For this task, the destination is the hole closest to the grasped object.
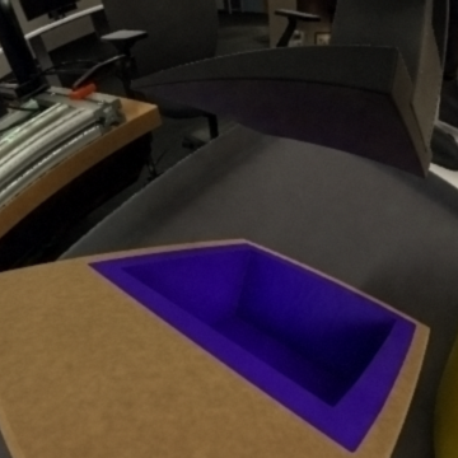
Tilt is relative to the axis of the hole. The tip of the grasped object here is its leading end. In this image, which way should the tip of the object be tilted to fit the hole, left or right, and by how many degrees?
Right, 2 degrees
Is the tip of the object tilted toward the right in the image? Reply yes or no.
no
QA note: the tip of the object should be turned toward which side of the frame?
Right
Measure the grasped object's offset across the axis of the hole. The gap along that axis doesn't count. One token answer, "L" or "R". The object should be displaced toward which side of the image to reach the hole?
R
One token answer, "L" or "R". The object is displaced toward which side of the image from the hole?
L
